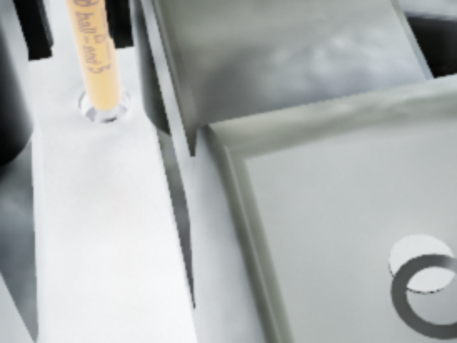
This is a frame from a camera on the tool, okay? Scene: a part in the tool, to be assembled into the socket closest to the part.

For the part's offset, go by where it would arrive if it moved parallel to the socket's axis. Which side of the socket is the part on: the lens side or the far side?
the lens side
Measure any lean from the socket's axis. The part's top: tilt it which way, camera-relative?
Away from the camera.
